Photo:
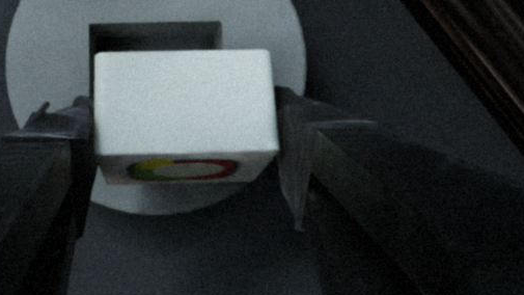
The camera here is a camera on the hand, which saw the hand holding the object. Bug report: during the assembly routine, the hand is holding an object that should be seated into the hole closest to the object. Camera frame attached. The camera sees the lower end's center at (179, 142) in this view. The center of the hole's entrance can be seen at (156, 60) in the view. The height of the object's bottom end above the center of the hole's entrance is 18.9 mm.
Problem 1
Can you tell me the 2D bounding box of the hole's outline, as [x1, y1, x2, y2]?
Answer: [88, 20, 224, 101]

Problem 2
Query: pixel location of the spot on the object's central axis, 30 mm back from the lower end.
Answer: (185, 109)

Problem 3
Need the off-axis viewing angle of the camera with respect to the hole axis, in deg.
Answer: 8.1°

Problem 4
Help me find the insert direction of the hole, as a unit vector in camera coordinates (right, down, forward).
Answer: [-0.01, 0.13, 0.99]

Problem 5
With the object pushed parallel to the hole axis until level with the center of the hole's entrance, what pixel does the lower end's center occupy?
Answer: (176, 144)

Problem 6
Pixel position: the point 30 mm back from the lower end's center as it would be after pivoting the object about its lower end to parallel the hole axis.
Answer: (185, 140)

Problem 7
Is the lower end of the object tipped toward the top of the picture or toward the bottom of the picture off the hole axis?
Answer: Down

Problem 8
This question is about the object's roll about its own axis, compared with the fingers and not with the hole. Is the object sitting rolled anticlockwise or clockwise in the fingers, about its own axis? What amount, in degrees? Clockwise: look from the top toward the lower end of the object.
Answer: Anticlockwise, 0.8°

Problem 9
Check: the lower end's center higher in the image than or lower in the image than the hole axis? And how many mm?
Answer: Lower, 23.6 mm

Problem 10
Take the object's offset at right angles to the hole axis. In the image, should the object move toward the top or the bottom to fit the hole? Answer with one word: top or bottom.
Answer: top
